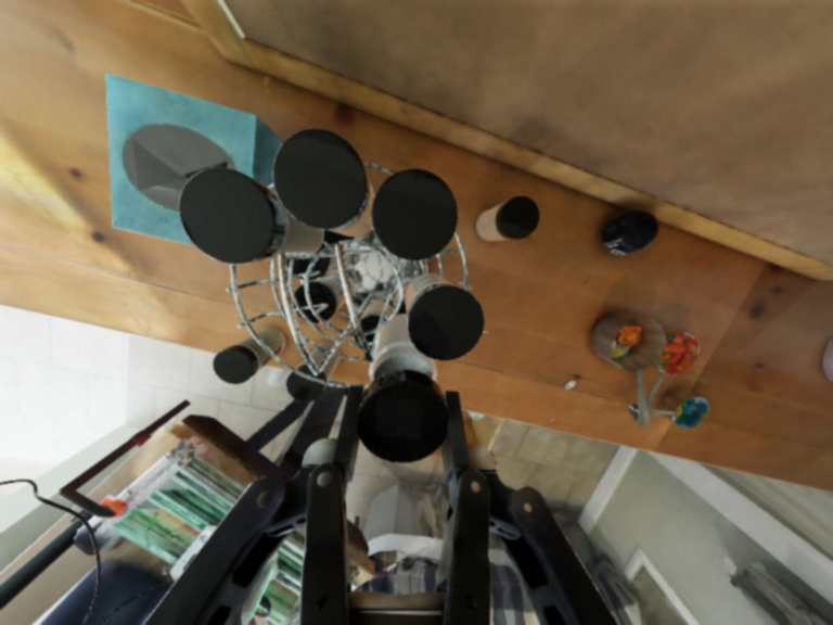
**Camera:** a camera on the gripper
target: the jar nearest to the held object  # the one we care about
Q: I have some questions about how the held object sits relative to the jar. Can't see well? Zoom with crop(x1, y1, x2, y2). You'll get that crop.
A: crop(310, 310, 480, 480)
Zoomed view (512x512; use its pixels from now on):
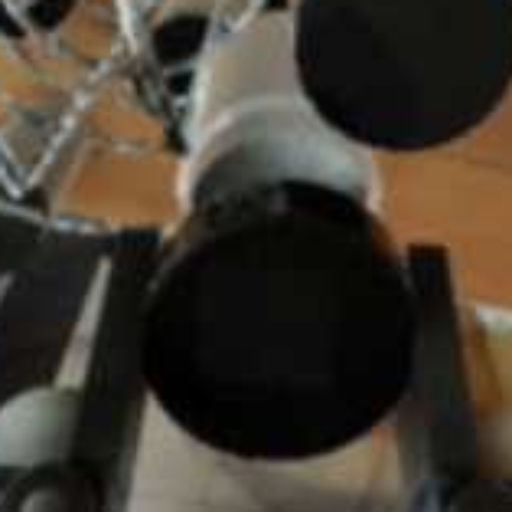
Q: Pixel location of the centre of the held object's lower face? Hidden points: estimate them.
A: [280, 297]
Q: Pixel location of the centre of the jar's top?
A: [280, 224]
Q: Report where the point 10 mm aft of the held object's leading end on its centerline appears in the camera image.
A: [280, 335]
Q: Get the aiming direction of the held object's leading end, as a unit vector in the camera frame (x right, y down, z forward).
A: [-0.05, -0.22, 0.97]
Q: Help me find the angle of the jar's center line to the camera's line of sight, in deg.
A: 30
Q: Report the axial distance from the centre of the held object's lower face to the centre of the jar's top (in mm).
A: 21
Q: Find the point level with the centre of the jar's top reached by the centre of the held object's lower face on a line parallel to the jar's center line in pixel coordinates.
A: [279, 232]
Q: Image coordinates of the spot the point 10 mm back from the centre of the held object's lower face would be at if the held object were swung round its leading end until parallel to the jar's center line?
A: [281, 336]
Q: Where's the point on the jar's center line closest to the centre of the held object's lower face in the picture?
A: [281, 288]
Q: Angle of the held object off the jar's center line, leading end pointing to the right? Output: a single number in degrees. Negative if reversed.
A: +1
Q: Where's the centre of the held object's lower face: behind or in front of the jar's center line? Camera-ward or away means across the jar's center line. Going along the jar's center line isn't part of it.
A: behind
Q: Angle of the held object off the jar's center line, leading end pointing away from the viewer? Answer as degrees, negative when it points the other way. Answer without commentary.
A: +1
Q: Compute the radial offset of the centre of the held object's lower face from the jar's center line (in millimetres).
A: 2
